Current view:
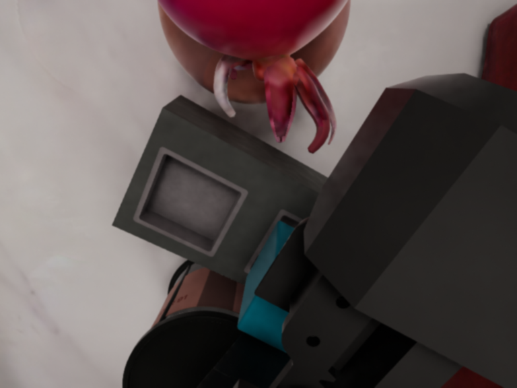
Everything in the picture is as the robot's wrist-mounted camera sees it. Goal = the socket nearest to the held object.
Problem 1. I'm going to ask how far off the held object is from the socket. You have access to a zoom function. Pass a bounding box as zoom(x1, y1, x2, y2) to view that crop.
zoom(200, 190, 370, 360)
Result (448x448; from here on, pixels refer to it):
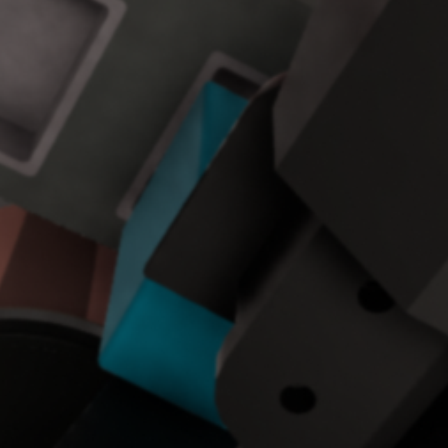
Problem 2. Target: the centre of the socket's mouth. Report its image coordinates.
(258, 184)
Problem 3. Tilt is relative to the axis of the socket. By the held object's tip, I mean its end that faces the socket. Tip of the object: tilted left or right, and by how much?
Right by 3°
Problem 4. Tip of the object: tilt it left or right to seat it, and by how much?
Left by 3°
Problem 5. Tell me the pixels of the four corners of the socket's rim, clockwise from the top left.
(221, 65), (400, 158), (290, 287), (121, 208)
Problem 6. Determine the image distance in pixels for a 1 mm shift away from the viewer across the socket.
3.7
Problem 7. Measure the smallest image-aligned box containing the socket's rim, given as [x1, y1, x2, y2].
[121, 65, 400, 287]
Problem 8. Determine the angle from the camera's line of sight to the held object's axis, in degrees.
33°
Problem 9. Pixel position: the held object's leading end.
(251, 203)
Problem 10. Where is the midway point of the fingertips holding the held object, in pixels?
(257, 220)
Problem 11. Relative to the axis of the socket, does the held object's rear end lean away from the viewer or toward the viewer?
Toward
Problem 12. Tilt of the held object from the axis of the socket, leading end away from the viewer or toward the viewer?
Away
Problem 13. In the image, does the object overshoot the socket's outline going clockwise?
No.
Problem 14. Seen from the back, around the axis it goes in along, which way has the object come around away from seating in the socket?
Counterclockwise
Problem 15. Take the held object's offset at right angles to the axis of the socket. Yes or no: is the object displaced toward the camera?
Yes
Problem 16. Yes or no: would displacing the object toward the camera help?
No
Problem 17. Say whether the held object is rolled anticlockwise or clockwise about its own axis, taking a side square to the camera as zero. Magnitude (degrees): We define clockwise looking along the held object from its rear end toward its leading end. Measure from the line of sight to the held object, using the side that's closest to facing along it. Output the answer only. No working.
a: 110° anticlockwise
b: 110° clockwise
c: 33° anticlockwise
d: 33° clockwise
d
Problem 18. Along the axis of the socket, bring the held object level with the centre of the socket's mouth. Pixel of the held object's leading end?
(247, 175)
